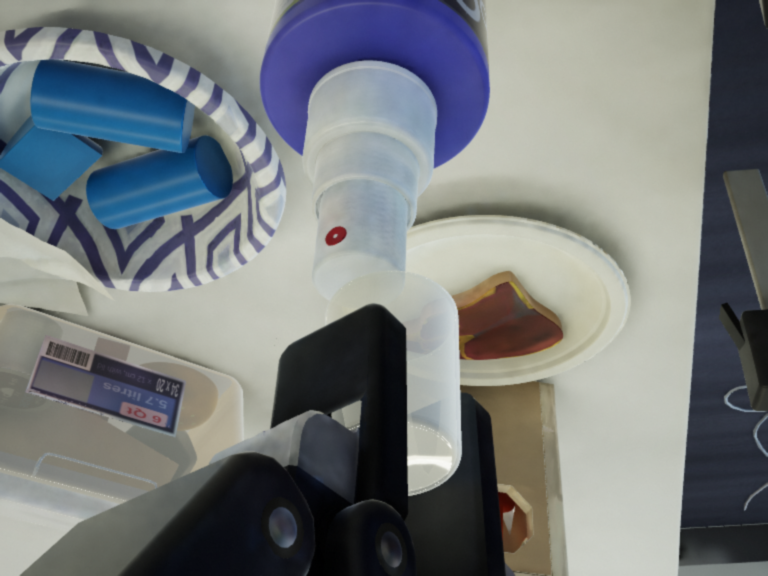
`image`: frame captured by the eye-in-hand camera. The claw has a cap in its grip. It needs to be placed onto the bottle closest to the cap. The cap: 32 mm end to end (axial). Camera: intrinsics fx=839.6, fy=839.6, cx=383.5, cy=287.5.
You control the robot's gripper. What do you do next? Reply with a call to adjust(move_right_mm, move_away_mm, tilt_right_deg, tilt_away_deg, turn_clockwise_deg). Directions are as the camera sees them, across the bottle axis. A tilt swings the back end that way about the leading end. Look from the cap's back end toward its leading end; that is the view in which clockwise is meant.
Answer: adjust(-6.7, -3.9, -3, 10, 0)
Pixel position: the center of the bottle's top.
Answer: [358, 283]
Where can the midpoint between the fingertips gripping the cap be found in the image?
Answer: [391, 377]
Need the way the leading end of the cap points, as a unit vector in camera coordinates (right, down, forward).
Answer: [0.00, -0.68, 0.74]
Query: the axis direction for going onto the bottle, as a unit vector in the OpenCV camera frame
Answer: [0.06, -0.79, 0.61]
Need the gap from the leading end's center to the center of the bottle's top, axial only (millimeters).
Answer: 5 mm
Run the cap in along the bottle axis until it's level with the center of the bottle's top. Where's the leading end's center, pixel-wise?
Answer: [392, 298]
